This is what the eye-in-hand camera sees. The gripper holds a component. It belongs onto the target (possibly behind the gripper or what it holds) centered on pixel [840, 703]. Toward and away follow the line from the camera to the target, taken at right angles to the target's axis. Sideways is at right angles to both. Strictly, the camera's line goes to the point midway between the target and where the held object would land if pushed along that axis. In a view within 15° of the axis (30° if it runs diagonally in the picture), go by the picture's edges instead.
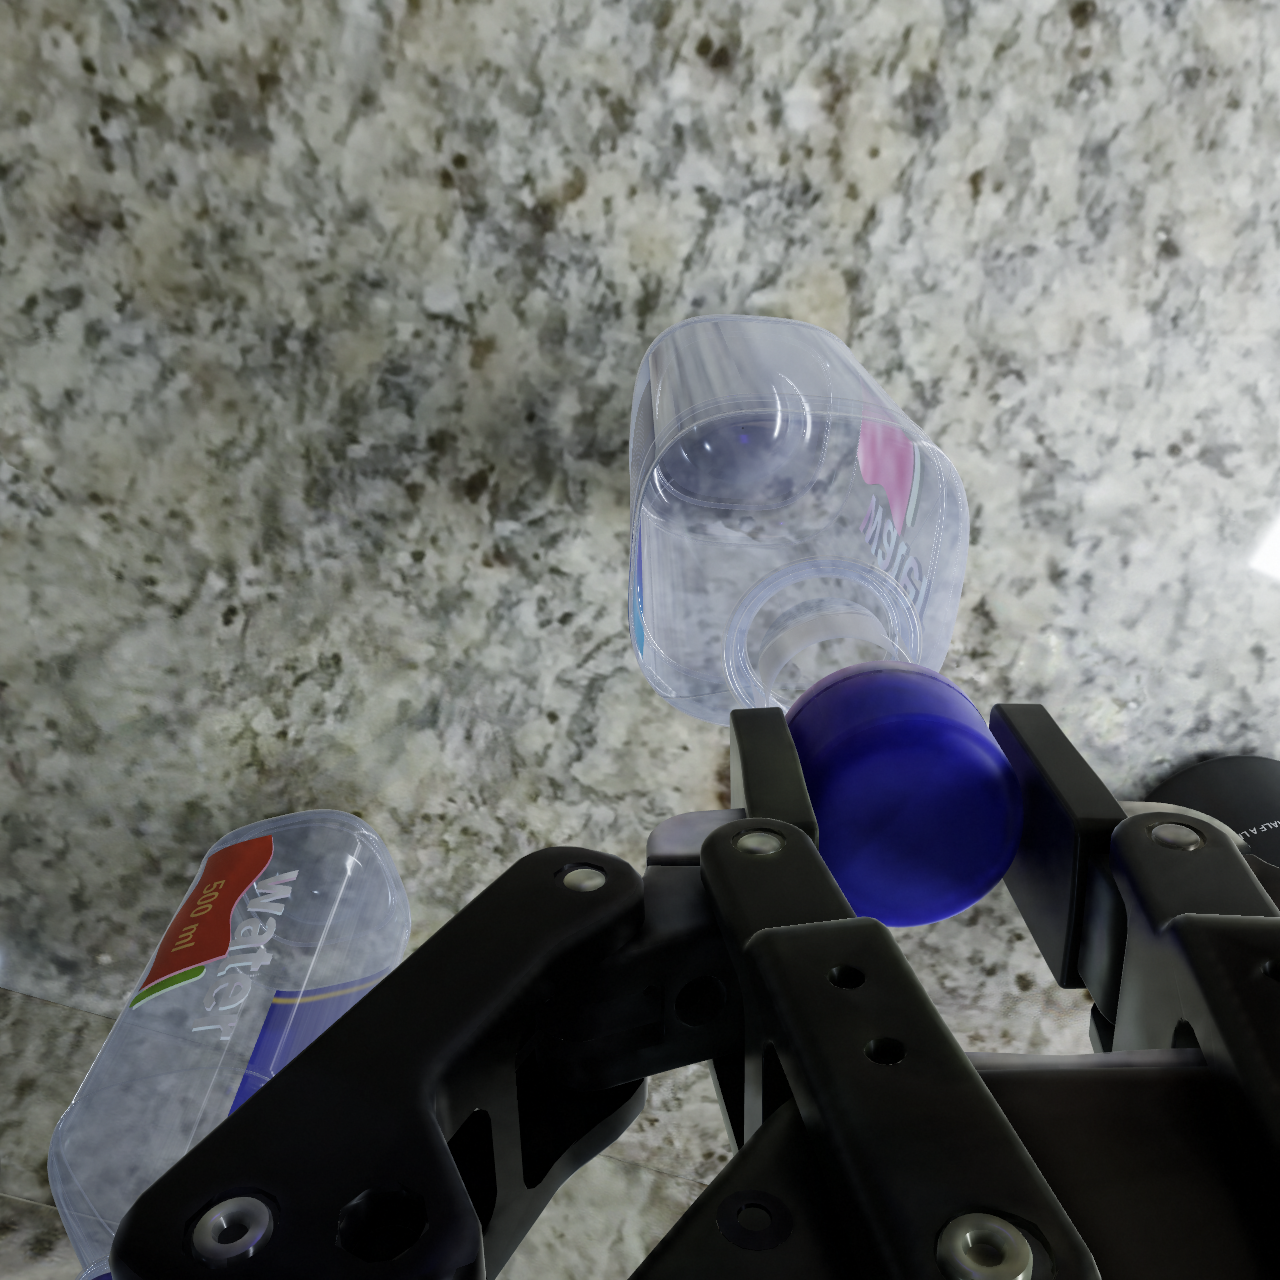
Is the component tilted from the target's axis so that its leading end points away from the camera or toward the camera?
away

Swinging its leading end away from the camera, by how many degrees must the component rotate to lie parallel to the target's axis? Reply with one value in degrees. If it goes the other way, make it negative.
-6

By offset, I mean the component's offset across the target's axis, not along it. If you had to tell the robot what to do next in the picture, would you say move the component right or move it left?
I'd say move it left.

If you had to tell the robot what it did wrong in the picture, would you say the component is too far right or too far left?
I'd say it's too far right.

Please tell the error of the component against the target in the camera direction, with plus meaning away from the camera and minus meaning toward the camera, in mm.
+4 mm

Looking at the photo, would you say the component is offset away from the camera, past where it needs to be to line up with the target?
Yes
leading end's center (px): (879, 761)
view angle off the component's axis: 27°
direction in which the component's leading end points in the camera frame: [0.01, -0.32, 0.95]
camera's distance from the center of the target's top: 18.4 cm
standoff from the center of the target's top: 13 mm
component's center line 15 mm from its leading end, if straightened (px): (901, 818)
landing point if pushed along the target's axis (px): (861, 717)
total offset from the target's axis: 4 mm
